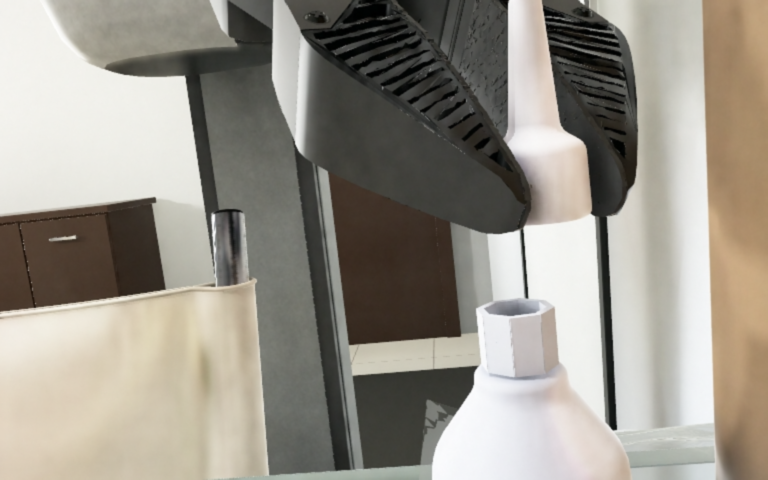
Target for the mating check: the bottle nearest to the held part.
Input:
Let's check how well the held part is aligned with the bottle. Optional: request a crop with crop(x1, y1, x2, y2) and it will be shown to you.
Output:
crop(260, 0, 710, 450)
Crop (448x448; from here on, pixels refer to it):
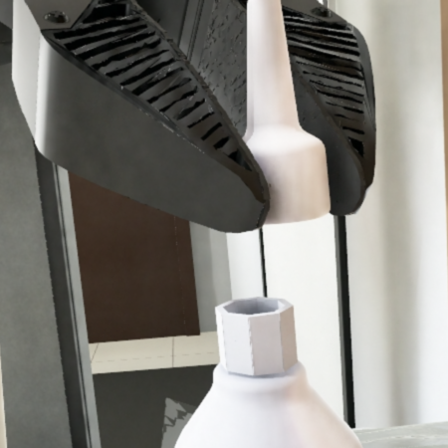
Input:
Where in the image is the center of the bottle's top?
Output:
(253, 306)
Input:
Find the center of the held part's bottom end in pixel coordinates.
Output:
(279, 218)
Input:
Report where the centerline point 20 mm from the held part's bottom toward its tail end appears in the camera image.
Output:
(271, 115)
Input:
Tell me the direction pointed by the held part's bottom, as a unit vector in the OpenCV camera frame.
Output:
[0.11, 0.98, 0.14]
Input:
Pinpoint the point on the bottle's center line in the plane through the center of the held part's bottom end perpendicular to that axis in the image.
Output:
(246, 225)
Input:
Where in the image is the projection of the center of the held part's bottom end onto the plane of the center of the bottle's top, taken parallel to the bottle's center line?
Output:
(285, 295)
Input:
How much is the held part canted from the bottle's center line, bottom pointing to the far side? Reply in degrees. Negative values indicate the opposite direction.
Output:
0
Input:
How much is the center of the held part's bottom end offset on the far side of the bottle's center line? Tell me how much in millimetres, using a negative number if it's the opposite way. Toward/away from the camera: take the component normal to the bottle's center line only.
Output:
6.9
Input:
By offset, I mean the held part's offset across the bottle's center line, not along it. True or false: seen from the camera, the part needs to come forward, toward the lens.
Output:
True
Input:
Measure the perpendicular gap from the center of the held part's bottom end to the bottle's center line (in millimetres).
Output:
9.3
